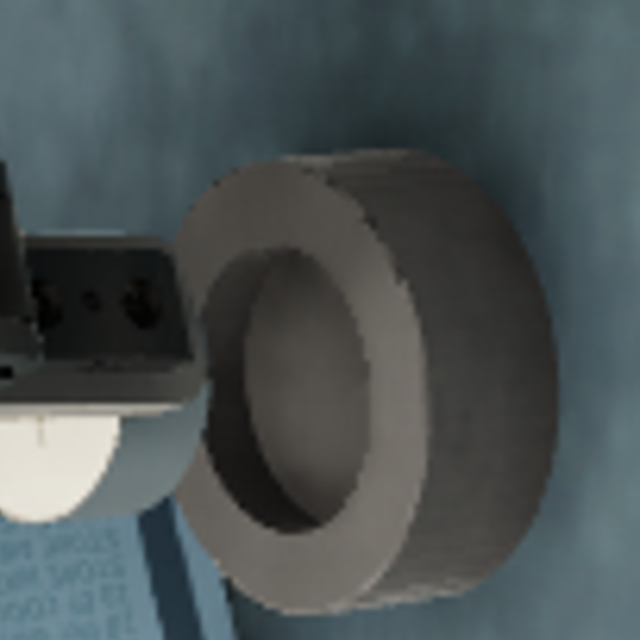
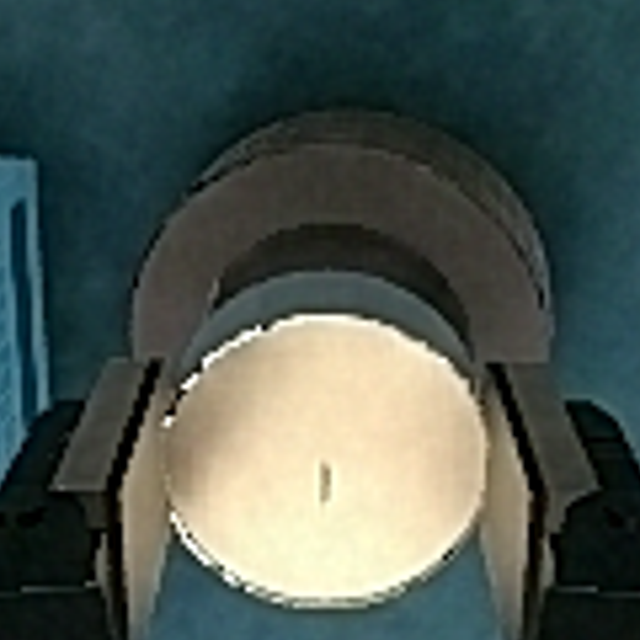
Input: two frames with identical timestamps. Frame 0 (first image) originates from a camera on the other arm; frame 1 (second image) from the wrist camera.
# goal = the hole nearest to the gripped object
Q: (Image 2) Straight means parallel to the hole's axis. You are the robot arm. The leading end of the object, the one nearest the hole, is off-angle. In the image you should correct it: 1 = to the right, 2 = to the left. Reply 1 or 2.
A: 1
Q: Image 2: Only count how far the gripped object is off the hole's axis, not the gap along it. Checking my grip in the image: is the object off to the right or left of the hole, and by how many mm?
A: Right, 1 mm
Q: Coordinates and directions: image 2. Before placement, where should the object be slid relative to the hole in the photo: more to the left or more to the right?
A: It should be slid more to the left.
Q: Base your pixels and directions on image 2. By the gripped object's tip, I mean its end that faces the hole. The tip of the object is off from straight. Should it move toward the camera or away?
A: toward
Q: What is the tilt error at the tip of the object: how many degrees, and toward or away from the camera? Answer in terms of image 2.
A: 3° away from the camera
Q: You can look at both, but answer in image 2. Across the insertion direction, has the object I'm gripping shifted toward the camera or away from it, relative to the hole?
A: It has shifted toward the camera.
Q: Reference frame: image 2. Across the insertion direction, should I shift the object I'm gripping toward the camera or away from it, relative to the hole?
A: I should shift it away from the camera.
